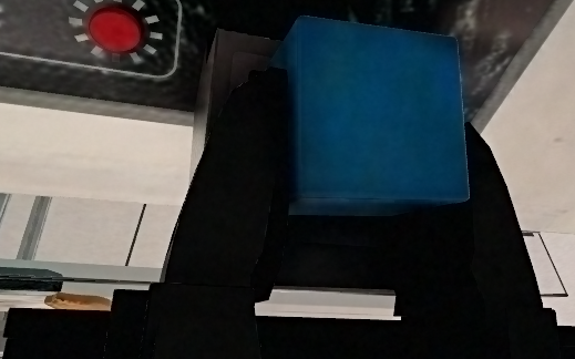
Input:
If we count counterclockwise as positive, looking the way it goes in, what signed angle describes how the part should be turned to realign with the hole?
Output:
-4°

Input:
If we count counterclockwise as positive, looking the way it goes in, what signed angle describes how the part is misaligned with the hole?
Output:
4°

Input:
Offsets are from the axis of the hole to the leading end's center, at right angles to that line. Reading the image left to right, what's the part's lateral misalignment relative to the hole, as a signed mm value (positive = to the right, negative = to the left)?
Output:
+1.6 mm

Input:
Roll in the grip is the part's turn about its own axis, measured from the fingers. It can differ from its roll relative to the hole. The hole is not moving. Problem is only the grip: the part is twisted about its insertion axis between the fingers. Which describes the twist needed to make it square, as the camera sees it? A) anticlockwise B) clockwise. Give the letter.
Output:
B

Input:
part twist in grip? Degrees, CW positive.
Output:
-5°

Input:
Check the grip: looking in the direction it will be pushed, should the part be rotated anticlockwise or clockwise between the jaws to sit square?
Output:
It should be rotated clockwise between the jaws.
